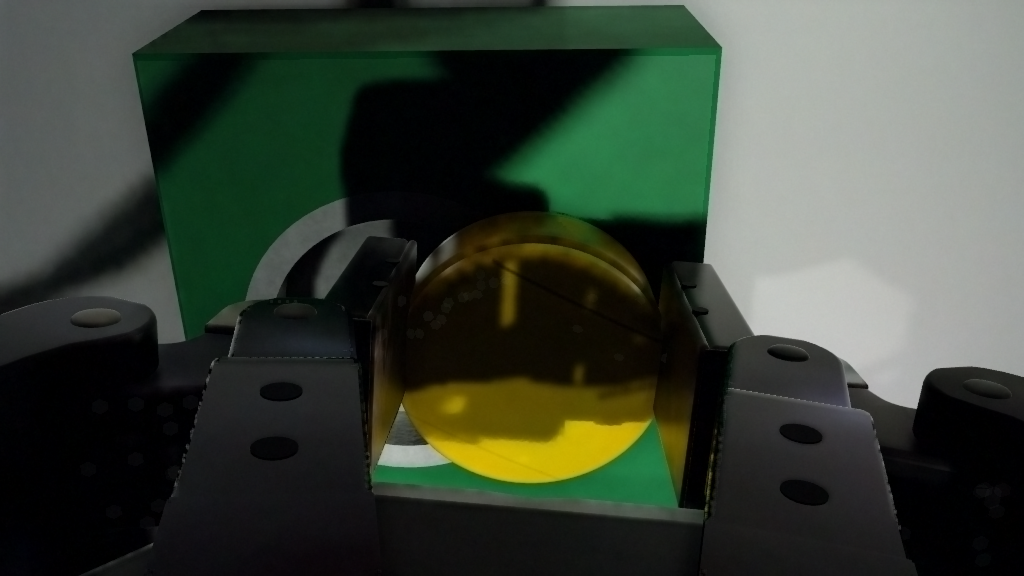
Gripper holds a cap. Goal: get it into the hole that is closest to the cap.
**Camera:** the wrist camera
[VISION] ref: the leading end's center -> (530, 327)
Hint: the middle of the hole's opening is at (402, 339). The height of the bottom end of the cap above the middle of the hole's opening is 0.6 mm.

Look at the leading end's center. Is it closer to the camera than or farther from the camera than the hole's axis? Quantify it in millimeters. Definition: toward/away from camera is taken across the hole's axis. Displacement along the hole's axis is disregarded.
closer, 4.6 mm

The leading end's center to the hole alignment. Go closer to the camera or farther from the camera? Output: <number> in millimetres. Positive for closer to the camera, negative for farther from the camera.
-4.6

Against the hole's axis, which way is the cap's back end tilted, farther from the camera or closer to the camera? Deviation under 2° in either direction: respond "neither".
neither

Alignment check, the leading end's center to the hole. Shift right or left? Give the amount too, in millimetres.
left, 20.1 mm

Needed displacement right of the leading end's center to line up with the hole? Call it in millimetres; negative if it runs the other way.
-20.1

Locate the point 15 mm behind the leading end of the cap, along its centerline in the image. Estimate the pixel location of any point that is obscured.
(531, 379)

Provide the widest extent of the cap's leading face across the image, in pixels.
252 px

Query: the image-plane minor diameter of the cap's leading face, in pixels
218 px

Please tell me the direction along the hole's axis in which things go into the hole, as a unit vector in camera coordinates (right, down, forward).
[0.00, -0.45, 0.90]

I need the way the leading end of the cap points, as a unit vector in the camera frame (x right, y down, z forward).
[0.01, -0.46, 0.89]

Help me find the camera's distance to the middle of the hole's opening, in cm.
15.3 cm

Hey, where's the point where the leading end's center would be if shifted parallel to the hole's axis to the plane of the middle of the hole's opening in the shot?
(530, 325)

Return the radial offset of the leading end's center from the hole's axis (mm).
20.6 mm
